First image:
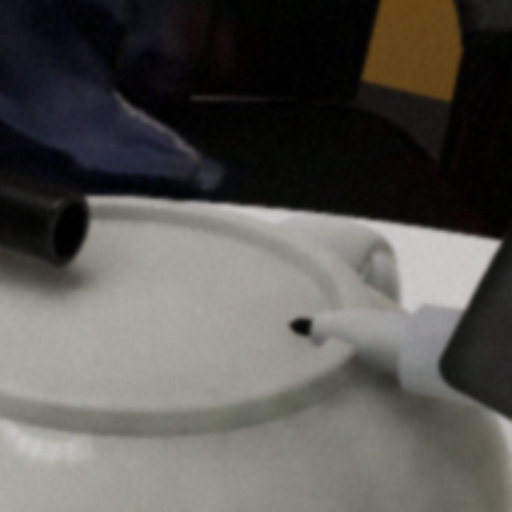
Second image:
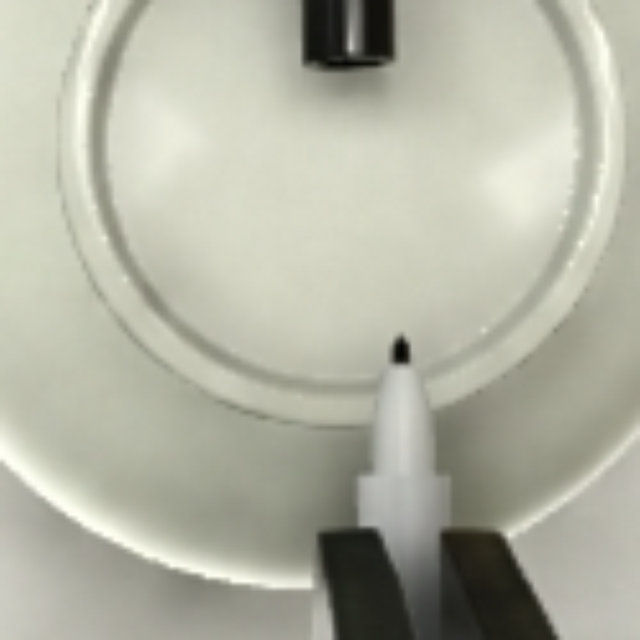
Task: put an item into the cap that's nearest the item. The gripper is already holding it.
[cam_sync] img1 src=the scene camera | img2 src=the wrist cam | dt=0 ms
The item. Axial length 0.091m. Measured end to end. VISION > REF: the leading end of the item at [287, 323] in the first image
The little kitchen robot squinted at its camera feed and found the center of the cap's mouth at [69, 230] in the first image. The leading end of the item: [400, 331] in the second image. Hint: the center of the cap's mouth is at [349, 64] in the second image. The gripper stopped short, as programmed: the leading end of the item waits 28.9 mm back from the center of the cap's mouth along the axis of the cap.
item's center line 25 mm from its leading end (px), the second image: [404, 556]
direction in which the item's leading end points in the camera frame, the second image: [0.00, -1.00, 0.10]
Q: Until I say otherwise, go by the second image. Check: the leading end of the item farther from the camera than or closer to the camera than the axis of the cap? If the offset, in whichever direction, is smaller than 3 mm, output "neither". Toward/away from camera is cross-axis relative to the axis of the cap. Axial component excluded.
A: farther
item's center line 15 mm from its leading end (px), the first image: [408, 345]
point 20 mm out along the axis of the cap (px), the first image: [205, 269]
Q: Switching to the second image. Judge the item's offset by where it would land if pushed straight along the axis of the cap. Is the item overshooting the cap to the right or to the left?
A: right
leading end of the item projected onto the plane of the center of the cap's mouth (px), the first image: [90, 263]
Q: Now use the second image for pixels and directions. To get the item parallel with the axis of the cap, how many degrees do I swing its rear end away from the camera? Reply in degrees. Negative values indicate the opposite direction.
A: 8
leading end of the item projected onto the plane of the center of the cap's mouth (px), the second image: [392, 71]
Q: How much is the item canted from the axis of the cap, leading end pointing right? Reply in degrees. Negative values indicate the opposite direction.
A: 1
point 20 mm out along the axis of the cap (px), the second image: [355, 252]
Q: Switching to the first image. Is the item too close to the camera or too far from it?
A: Too far
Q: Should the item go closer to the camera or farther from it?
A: Closer
